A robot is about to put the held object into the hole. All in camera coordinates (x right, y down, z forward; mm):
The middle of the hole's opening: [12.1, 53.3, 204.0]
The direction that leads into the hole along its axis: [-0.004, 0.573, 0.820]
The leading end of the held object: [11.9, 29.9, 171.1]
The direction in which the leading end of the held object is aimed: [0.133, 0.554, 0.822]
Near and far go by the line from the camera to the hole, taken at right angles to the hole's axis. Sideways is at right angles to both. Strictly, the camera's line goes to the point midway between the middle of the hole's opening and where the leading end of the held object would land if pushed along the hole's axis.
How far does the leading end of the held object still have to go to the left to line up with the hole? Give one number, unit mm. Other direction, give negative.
0
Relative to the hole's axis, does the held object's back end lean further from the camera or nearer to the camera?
Nearer
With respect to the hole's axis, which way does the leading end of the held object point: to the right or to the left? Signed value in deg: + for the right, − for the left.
8
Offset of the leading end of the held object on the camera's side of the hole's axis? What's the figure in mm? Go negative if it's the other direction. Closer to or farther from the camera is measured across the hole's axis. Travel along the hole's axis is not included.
0
